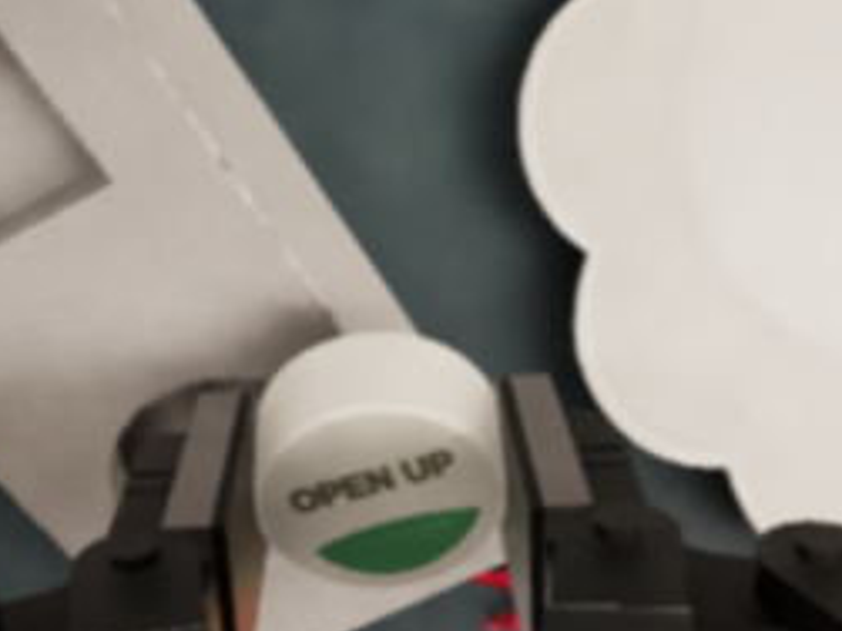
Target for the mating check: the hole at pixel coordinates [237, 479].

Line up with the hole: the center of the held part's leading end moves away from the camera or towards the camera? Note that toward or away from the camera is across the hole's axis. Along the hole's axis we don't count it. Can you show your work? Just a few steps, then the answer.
Leading end at (378,427), hole at (237,479)
Gap along the axis ≈ 18.0 mm
Pushed straight in, it lands at (375,348)
Its miss has a component of 133.5 px towards the camera
Scale that way ≈ 5.58 px/mm
Offset = 133.5 / 5.58 = 23.9 mm
Answer: Away
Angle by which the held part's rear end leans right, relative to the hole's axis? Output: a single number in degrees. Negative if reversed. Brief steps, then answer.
Leading end at (378,427)
10 mm back along its center line: (380,482)
If it were straight, that would be at (380,477)
The difference has a component of 0.2 px left
At about 8.13 px/mm, that's 0.2 / 8.13 = 0.0 mm
Its rear end leans asin(0.0 / 10) = 0° that way
Answer: 0
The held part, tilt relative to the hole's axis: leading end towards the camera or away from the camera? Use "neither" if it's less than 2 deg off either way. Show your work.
Leading end at (378,427)
10 mm back along its center line: (380,482)
If it were straight, that would be at (380,477)
The difference has a component of 4.5 px away from the camera
At about 6.33 px/mm, that's 4.5 / 6.33 = 0.7 mm
Its rear end leans asin(0.7 / 10) = 4° that way, so its leading end points towards the camera
Answer: Towards
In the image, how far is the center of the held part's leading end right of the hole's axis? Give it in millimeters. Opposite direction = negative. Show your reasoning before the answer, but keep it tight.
Leading end at (378,427), hole at (237,479)
Gap along the axis ≈ 18.0 mm
Pushed straight in, it lands at (375,348)
Its miss has a component of 133.9 px right
Scale that way ≈ 7.0 px/mm
Offset = 133.9 / 7.0 = 19.1 mm
Answer: 19.1
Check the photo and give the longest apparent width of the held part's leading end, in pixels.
245
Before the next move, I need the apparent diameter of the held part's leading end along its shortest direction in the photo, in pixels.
183
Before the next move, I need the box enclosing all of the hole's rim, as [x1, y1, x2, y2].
[110, 377, 362, 572]
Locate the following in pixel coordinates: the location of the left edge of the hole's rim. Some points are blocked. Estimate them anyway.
(109,477)
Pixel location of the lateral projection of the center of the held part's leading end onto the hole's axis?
(229,564)
